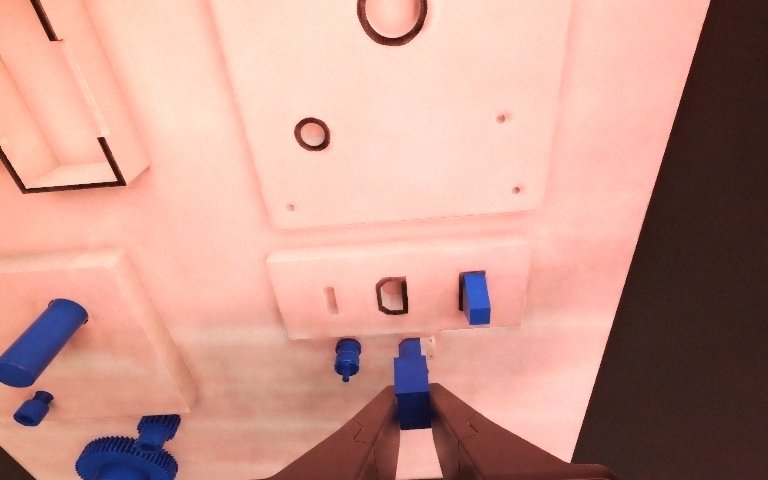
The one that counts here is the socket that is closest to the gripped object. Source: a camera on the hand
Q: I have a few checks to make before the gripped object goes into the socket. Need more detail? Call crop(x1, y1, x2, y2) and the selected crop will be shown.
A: crop(330, 230, 520, 420)
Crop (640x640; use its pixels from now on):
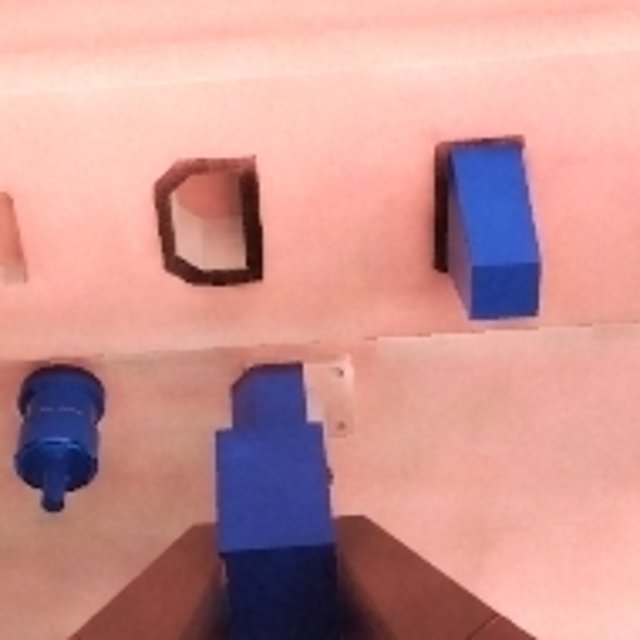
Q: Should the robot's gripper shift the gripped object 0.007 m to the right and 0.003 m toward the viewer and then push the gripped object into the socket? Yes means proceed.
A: No. That move goes the wrong way. Shift the gripped object 0.007 m to the left and 0.003 m toward the viewer. Then push it straight in.
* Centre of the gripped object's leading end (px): (271, 415)
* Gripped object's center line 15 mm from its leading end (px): (278, 517)
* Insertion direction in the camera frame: [0.00, -0.56, 0.83]
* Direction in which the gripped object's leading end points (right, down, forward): [0.00, -0.54, 0.84]
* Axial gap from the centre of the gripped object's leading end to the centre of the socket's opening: 0.031 m
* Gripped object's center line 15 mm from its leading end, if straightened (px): (278, 519)
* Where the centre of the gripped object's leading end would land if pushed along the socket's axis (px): (258, 241)
